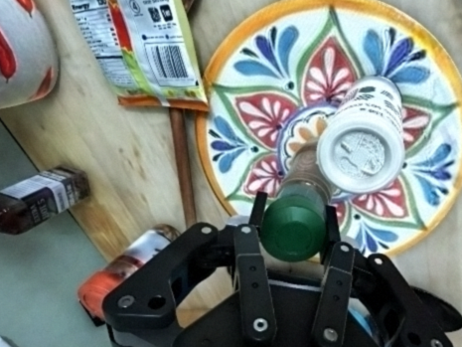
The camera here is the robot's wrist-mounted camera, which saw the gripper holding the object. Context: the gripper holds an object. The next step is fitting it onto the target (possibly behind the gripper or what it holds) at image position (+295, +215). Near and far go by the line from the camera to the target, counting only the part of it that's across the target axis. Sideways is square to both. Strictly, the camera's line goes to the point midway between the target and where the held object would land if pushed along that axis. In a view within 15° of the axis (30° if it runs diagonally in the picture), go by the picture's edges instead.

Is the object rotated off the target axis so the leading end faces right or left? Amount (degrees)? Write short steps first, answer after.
Leading end at (293, 223)
10 mm back along its center line: (293, 231)
If it were straight, that would be at (289, 231)
The difference has a component of 3.6 px right
At about 1.61 px/mm, that's 3.6 / 1.61 = 2.2 mm
Its tail end leans asin(2.2 / 10) = 13° that way, so its leading end points left
Answer: left, 13°

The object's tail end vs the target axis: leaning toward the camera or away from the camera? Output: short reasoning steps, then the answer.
Leading end at (293, 223)
10 mm back along its center line: (293, 231)
If it were straight, that would be at (289, 231)
The difference has a component of 1.8 px toward the camera
At about 1.26 px/mm, that's 1.8 / 1.26 = 1.4 mm
Its tail end leans asin(1.4 / 10) = 8° that way, so its leading end points away from the camera
Answer: toward

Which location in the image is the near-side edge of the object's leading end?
(303, 196)

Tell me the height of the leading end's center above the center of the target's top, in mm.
9.1 mm

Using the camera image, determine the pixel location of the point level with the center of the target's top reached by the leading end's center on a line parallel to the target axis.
(296, 215)

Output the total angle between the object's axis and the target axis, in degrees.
15°
